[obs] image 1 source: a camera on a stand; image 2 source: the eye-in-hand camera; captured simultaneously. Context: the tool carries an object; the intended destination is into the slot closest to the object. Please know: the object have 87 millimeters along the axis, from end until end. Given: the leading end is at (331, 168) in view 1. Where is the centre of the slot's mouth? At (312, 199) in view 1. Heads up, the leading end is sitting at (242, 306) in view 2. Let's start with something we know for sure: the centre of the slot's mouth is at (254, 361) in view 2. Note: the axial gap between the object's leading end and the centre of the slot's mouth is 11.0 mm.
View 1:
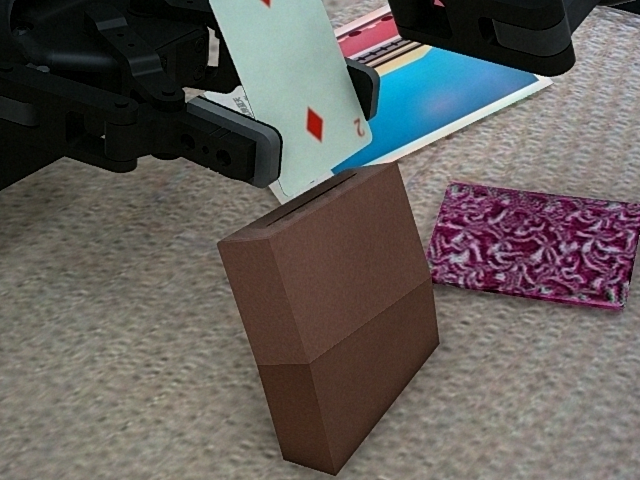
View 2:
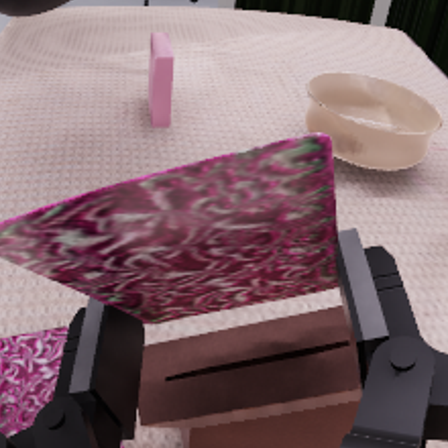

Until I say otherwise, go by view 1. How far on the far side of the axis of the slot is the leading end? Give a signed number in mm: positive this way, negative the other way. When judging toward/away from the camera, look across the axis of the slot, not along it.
-11

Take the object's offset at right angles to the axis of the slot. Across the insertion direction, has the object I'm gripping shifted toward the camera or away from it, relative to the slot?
It has shifted toward the camera.

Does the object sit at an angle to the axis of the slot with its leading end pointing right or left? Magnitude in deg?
4 deg right

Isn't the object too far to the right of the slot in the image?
Yes

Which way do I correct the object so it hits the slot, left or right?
left

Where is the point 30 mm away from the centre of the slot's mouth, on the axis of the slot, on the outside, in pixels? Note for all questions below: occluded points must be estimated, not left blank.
(288, 123)

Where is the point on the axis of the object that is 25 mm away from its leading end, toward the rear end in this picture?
(307, 105)

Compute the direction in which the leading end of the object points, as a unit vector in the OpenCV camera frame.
[0.36, 0.90, 0.23]

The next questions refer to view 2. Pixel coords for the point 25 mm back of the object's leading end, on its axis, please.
(223, 286)

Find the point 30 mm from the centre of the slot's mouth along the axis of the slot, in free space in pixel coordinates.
(227, 345)

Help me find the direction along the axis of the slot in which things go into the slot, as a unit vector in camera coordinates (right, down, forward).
[0.24, 0.20, 0.95]

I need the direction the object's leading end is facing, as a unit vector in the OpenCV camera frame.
[0.18, 0.16, 0.97]

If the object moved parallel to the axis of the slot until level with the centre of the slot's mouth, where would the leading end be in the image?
(251, 314)

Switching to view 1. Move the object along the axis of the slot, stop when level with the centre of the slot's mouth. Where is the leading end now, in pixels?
(340, 196)
